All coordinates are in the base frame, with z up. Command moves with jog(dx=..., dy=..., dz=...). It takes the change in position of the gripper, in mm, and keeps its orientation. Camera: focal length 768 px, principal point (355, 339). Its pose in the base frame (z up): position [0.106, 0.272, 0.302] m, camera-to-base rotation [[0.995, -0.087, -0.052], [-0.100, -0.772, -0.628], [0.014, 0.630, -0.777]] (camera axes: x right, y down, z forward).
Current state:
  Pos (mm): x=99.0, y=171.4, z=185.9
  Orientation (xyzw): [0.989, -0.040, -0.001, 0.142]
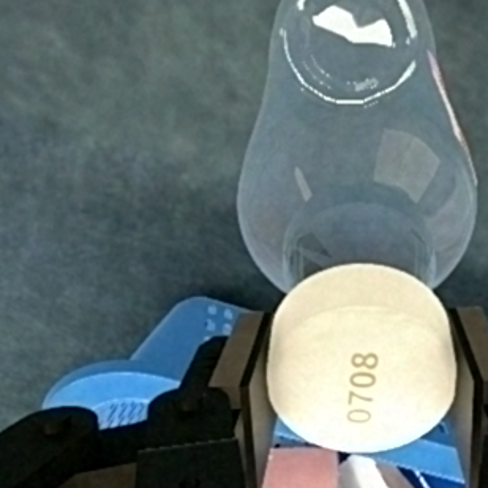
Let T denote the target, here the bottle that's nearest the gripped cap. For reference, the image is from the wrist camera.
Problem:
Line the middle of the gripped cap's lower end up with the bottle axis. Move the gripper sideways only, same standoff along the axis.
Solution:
jog(dx=0.3, dy=2.4, dz=0.0)
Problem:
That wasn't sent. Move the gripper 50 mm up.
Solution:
jog(dx=0.0, dy=0.0, dz=50.0)
